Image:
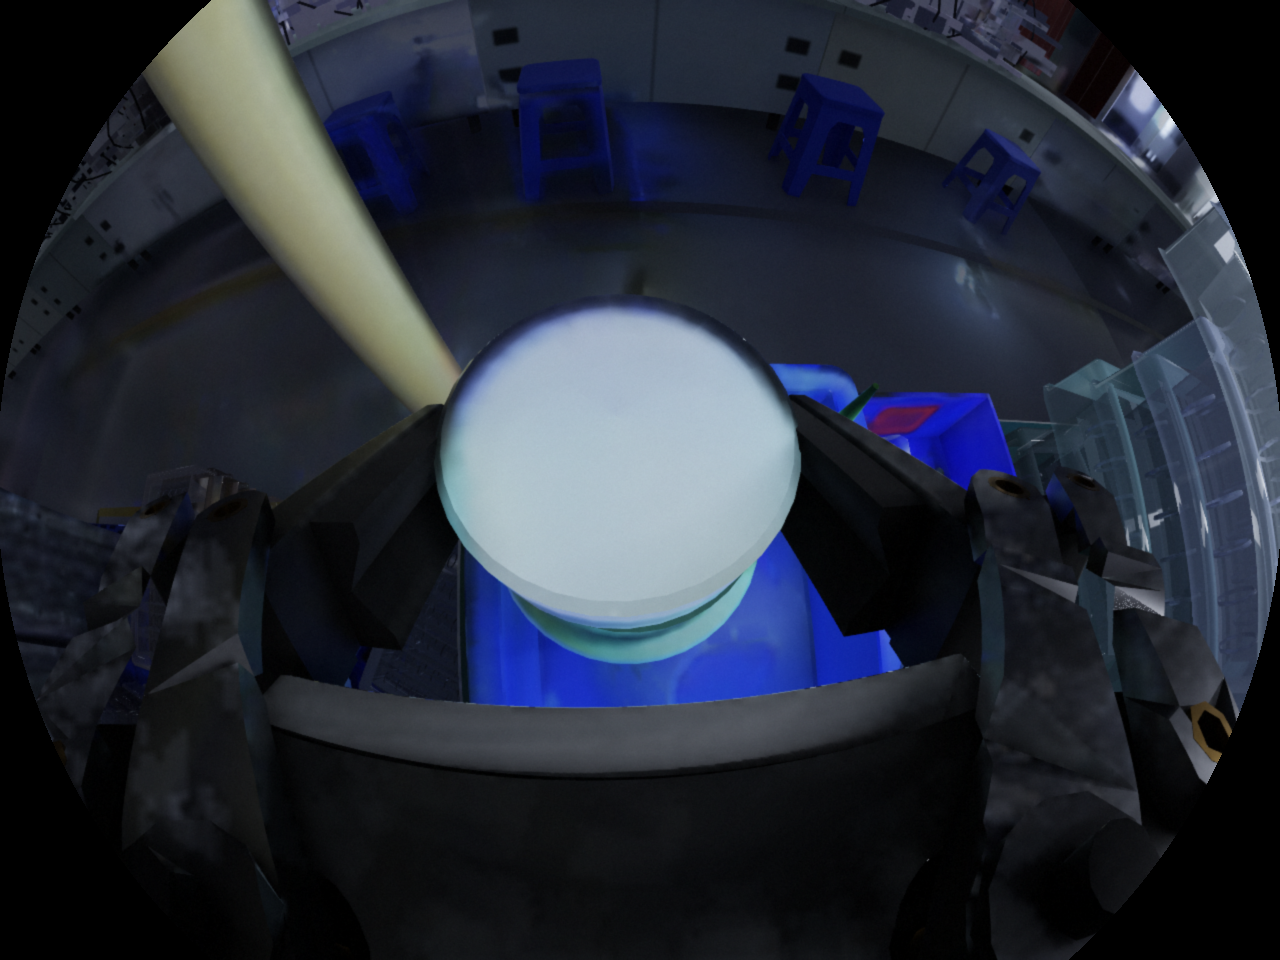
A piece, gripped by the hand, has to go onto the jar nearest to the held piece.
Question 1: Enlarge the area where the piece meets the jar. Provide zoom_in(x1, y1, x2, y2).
zoom_in(380, 320, 820, 760)
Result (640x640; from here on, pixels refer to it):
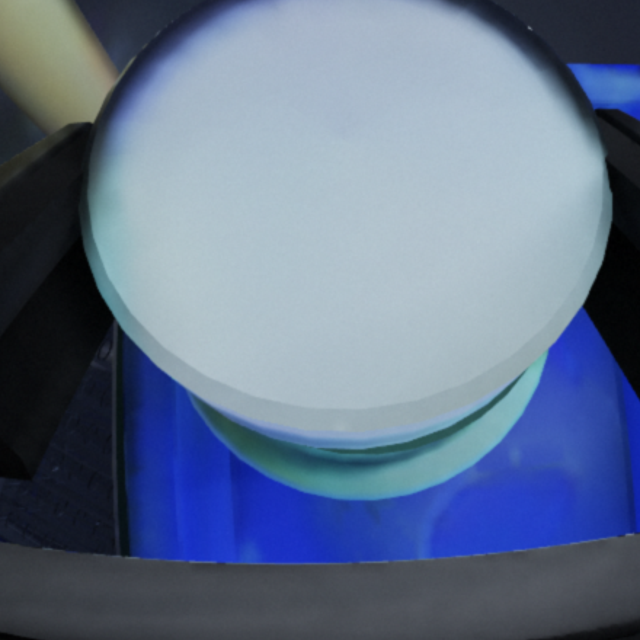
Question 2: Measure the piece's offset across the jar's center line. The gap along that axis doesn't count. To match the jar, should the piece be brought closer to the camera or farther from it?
Closer
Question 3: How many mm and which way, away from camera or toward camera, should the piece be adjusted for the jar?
3.7 mm toward the camera.
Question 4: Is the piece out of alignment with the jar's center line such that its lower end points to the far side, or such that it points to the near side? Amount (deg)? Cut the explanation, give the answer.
Near side, 7 deg
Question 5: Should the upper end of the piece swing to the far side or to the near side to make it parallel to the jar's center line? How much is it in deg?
Near side, 7 deg
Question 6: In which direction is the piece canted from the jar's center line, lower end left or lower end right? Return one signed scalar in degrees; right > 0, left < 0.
0
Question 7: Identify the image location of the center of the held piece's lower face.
(346, 214)
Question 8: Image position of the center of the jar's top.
(364, 250)
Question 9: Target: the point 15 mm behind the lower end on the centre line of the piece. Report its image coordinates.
(344, 160)
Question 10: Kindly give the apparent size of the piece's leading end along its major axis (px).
447 px
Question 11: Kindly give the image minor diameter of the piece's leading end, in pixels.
405 px
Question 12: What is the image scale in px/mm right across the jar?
6.6
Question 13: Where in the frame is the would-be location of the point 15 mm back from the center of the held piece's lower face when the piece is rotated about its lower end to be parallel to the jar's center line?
(345, 173)
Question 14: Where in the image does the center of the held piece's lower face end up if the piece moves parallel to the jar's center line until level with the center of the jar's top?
(346, 227)
